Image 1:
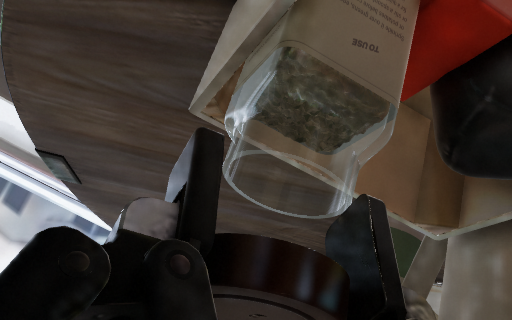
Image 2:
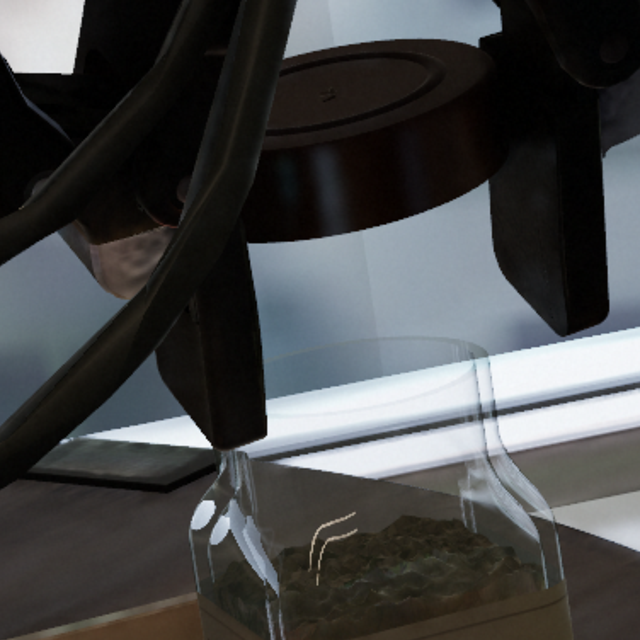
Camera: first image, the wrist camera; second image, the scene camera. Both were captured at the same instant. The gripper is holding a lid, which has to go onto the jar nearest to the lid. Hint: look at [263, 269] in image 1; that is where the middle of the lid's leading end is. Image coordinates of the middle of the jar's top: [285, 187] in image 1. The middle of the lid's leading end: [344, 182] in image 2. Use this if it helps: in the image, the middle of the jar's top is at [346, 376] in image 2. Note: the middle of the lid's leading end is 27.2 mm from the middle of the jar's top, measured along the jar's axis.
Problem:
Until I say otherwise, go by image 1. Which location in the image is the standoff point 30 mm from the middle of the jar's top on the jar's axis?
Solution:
[256, 285]
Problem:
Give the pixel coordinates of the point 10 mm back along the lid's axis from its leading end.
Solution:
[256, 307]
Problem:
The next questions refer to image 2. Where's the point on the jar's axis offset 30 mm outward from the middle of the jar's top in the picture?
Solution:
[314, 158]
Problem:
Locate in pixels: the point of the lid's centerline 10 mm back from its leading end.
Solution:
[329, 110]
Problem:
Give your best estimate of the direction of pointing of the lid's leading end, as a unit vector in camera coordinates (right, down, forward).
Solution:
[0.20, 0.91, 0.36]
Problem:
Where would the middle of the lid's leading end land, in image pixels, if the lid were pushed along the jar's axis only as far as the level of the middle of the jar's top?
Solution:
[373, 381]
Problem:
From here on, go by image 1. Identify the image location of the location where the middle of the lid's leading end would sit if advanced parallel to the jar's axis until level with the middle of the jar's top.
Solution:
[290, 178]
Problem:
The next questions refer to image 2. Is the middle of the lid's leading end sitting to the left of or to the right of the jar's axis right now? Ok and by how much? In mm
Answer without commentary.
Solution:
right, 3.5 mm
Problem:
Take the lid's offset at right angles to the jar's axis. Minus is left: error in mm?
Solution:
3.5 mm
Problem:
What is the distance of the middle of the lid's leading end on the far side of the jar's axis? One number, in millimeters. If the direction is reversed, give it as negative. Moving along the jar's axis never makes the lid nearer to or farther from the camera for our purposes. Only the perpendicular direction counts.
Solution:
-4.7
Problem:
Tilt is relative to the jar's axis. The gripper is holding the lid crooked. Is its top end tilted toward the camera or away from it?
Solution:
toward
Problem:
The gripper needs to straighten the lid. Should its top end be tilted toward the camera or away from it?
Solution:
away
